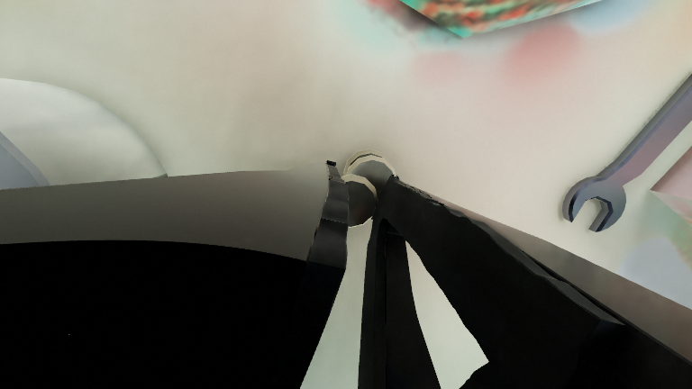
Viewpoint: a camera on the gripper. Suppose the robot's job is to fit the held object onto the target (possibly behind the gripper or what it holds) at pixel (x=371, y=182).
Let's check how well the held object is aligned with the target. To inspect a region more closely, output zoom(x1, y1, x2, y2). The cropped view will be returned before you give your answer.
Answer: zoom(280, 110, 430, 260)
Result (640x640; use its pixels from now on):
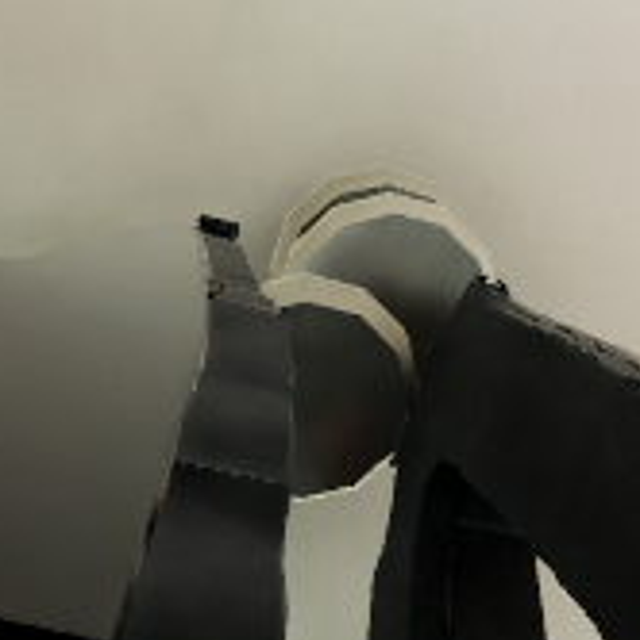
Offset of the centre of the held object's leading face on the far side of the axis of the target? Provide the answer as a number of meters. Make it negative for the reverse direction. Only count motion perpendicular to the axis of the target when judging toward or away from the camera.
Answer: 0.0019
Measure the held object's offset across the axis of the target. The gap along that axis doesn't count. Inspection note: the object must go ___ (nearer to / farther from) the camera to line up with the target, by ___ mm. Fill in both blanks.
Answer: Nearer to, 1.9 mm
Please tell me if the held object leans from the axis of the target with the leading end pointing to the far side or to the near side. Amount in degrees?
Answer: 4° to the near side
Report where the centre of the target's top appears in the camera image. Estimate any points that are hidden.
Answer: [391, 310]
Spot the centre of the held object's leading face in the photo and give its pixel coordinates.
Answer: [300, 379]
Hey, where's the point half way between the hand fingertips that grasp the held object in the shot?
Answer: [319, 337]
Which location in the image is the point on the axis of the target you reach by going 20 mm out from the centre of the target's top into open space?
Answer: [435, 388]
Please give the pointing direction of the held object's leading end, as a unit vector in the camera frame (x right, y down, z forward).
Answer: [-0.04, -0.33, 0.94]
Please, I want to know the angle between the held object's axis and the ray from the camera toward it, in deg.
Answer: 21
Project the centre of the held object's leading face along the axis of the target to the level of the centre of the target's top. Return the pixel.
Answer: [298, 370]
